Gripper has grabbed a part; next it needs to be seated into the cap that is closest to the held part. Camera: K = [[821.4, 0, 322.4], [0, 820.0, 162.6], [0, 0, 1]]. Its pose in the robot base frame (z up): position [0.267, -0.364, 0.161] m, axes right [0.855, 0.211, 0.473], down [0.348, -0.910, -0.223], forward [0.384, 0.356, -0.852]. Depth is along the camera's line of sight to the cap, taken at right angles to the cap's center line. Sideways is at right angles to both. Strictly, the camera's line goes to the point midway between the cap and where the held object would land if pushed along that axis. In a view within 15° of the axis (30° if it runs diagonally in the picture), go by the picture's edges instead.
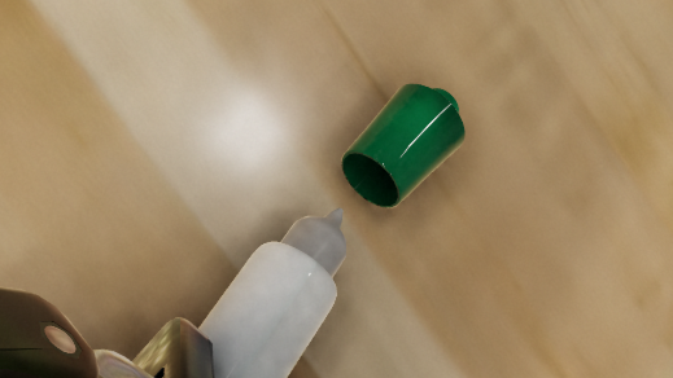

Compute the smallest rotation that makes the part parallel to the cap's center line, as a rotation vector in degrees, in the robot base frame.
[1, 0, -8]
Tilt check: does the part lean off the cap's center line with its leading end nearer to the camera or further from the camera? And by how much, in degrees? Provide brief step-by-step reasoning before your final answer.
If it were straight, the part would be seen about 62° from end-on
It's seen about 63° from end-on
Its rear end leans 63 - 62 = 1° further from the camera, so its leading end points nearer to the camera
Answer: nearer, 1°
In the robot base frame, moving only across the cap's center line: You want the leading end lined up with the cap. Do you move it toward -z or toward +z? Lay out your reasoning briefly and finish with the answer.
Move to the right ≈ 0.2 mm, along [0.84, -0.49, 0.24]
Move further from the camera ≈ 1.7 mm, along [0.20, -0.12, -0.97]
z: 0.2 × 0.24 + 1.7 × -0.97 = -1.6 mm
Answer: -z
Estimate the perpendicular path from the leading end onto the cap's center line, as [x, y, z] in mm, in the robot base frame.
[0.5, -0.3, -1.6]
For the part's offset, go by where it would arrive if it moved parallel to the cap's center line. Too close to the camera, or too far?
Too close.
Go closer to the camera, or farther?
Farther.
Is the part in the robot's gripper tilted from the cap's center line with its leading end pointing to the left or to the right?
left
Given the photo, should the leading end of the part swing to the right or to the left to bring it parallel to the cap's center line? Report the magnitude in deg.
right, 8°
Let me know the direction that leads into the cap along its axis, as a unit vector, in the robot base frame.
[0.51, 0.86, 0.00]
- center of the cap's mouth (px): (370, 180)
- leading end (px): (340, 209)
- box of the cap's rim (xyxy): [343, 153, 397, 206]
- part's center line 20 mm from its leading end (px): (285, 289)
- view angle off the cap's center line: 59°
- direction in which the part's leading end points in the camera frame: [0.51, -0.71, 0.48]
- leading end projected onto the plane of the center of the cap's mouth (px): (372, 176)
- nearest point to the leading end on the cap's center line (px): (338, 213)
